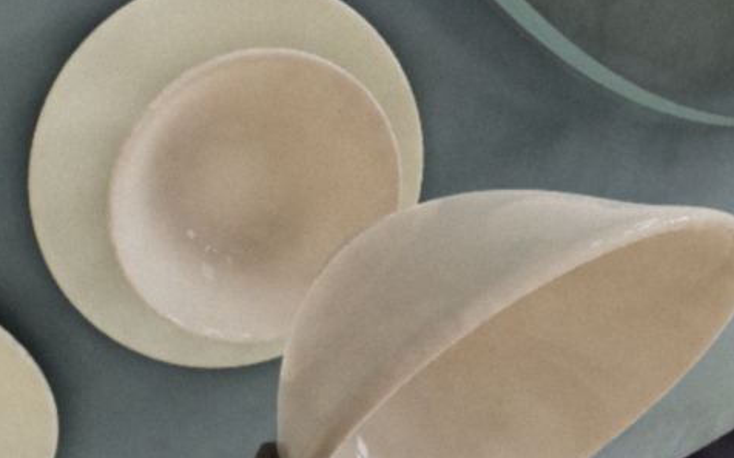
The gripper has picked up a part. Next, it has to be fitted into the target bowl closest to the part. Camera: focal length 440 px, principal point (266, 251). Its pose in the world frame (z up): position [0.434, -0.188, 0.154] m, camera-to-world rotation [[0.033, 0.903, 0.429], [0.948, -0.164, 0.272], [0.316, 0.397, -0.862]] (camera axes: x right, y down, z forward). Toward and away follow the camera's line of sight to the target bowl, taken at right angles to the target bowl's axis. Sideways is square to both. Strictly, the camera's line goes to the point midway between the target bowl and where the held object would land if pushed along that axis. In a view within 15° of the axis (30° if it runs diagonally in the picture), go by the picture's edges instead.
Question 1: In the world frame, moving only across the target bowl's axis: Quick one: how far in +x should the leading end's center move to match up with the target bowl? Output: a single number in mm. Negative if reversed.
-10.0

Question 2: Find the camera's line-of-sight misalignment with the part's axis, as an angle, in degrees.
54 degrees

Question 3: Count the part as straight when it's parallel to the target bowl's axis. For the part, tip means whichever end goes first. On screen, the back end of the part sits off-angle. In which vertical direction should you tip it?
Up

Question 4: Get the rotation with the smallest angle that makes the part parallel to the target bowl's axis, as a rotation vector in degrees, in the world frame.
[2, -12, 0]

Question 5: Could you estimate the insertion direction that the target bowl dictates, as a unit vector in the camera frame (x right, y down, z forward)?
[-0.32, -0.40, 0.86]

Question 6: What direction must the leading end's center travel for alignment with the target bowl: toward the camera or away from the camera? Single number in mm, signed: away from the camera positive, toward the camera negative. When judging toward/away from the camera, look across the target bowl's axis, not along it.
-22.6

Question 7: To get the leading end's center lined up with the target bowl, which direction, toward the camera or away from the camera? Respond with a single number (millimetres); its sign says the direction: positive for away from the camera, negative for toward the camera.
-22.6

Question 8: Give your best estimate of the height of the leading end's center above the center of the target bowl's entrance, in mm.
41.8 mm

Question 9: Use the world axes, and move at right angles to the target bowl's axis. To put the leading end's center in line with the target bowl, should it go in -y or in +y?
-y

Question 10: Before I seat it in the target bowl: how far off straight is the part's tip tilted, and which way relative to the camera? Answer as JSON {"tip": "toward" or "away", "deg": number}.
{"tip": "toward", "deg": 10}

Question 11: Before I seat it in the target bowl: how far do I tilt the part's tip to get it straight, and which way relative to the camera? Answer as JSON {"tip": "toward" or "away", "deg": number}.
{"tip": "away", "deg": 10}

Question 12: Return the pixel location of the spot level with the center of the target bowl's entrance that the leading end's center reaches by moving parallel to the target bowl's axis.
(324, 231)

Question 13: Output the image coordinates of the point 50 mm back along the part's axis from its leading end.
(504, 419)

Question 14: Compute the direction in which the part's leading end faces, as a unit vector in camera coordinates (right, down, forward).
[-0.35, -0.57, 0.74]

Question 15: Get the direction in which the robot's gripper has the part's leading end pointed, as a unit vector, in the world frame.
[-0.21, -0.04, -0.98]

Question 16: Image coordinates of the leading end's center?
(382, 280)

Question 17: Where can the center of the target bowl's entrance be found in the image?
(269, 216)
